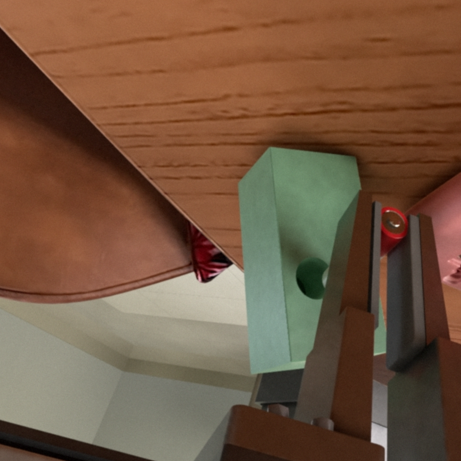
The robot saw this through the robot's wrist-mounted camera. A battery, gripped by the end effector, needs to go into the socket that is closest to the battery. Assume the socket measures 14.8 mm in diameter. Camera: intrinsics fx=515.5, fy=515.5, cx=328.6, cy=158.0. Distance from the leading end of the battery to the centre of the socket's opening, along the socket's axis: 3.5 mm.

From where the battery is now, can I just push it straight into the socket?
No. Swing the battery's rear end 10° toward the bottom of the picture, pivoting on its leading end. Move the battery 4.4 mm toward the top of the picture and 4.4 mm to the near side. Then slide it straight in.
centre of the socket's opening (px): (315, 278)
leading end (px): (335, 281)
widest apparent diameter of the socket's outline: 43 px
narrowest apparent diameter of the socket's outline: 37 px
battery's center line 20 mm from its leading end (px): (359, 257)
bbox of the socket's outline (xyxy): [295, 257, 333, 299]
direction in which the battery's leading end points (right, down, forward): [-0.37, 0.57, 0.73]
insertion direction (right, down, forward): [-0.48, 0.43, 0.77]
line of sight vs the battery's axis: 33°
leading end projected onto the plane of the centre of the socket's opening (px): (330, 284)
